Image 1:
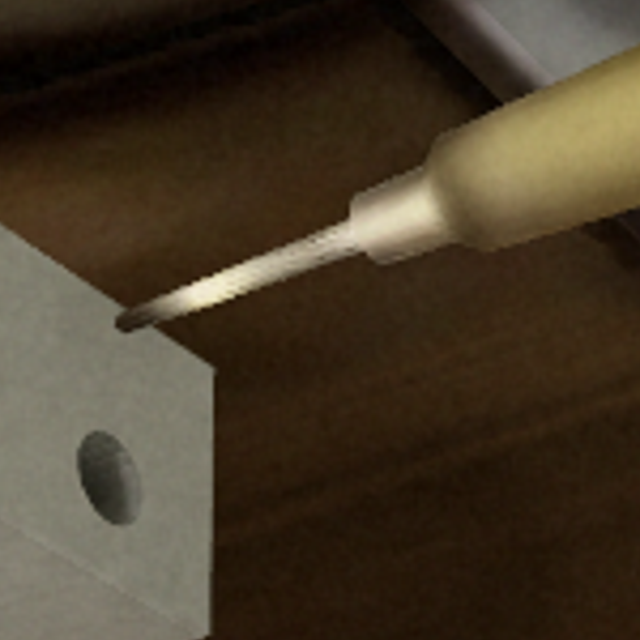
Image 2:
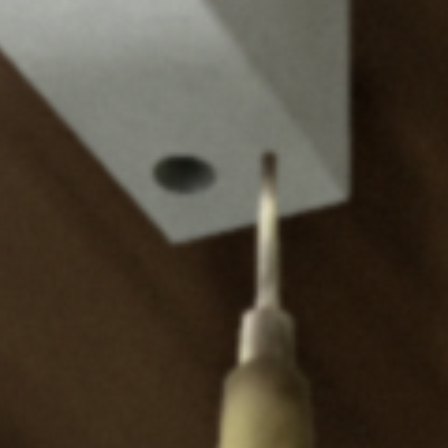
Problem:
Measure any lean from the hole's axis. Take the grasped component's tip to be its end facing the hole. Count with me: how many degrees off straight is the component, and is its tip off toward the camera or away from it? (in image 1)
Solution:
1.8 degrees, toward the camera.

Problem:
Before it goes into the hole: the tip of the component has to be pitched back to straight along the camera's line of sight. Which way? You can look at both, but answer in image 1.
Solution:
Away from the lens

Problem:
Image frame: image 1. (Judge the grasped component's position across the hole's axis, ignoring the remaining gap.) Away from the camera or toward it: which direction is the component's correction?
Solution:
Toward the camera.

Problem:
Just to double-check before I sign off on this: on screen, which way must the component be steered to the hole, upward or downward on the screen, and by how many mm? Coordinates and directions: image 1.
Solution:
Downward, 7.8 mm
